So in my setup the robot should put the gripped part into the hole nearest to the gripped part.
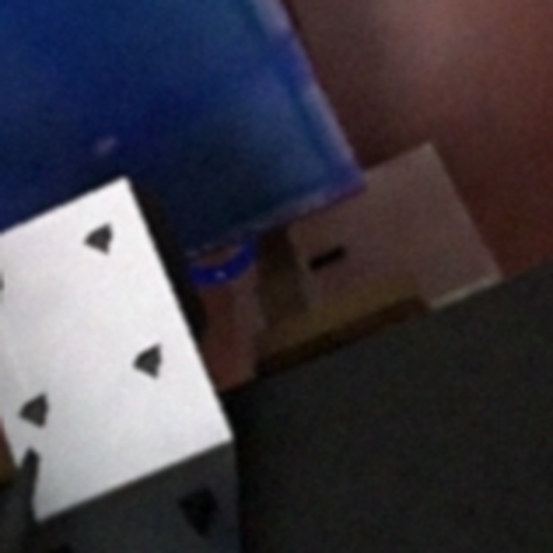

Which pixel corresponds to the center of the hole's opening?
(301, 270)
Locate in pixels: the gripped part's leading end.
(228, 277)
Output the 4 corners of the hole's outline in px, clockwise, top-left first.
(260, 282), (340, 246), (343, 257), (261, 294)
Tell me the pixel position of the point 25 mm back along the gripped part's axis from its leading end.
(183, 210)
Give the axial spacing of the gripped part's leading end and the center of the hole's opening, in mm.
17
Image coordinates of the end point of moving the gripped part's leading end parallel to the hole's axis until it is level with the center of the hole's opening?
(264, 331)
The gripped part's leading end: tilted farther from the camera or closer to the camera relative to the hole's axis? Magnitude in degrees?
15° farther
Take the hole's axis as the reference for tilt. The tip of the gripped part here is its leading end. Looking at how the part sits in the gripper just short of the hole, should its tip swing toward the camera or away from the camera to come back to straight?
Its tip should swing 15° toward the camera.
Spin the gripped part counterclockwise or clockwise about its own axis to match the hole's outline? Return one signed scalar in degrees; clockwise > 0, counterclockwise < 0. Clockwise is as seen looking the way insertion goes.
1
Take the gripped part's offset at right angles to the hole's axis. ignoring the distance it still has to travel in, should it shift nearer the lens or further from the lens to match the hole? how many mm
further from the lens, 10 mm
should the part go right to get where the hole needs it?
yes
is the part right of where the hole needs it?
no
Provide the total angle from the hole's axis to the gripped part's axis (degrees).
15
